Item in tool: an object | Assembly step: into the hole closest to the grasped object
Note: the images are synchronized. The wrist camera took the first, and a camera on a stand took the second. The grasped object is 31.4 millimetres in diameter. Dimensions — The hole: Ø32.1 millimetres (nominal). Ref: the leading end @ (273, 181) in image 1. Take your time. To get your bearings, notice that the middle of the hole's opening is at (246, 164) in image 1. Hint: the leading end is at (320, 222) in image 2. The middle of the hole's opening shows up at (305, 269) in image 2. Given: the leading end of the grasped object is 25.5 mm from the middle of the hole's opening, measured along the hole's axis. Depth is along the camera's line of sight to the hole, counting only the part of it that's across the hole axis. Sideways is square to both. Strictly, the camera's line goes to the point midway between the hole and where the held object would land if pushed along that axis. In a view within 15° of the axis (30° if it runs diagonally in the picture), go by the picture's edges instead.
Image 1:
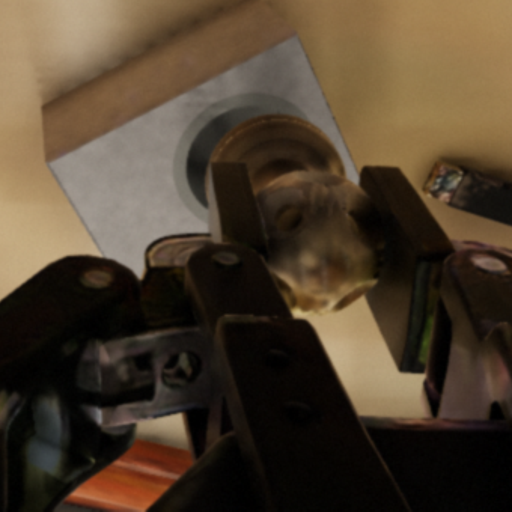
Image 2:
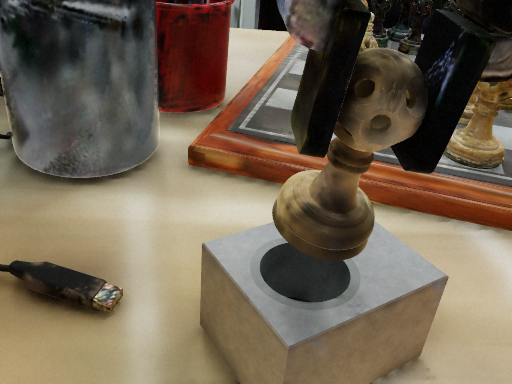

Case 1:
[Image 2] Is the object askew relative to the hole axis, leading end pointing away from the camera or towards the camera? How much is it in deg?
Away, 9 degrees
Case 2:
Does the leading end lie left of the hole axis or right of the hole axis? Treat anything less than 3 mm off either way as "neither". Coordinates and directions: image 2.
neither
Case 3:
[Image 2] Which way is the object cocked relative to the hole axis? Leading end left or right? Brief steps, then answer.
Leading end at (320, 222)
50 mm back along its center line: (380, 85)
If it were straight, that would be at (347, 66)
The difference has a component of 35.1 px right
At about 3.96 px/mm, that's 35.1 / 3.96 = 8.9 mm
Its rear end leans asin(8.9 / 50) = 10° that way, so its leading end points left
Answer: Left
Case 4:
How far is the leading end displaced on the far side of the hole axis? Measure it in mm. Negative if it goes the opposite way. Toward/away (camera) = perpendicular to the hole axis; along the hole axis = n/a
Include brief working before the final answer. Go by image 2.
Image 2: leading end at (320, 222), hole at (305, 269)
Image 1: leading end at (273, 181), hole at (246, 164)
Let g be the gap along the axis, d the offset away from image 2's camera, and s the offset to the right in image 2
s ≈ 2.3 mm
In image 2 it looks 15.4 mm out along the axis: 0.77 g + 0.64 d - 0.01 s = 15.4
In image 1 it looks 3.2 mm across the axis (right is positive): -0.73 d - 0.69 s = 3.2
Solving: g = 25.5 mm, d = -6.6 mm
Answer: -6.6
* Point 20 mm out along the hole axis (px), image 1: (267, 198)
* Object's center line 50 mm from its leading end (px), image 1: (316, 251)
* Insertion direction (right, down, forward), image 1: [-0.09, -0.39, 0.92]
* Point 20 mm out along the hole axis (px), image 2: (312, 223)
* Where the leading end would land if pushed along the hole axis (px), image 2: (309, 283)
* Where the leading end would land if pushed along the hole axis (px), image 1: (246, 139)
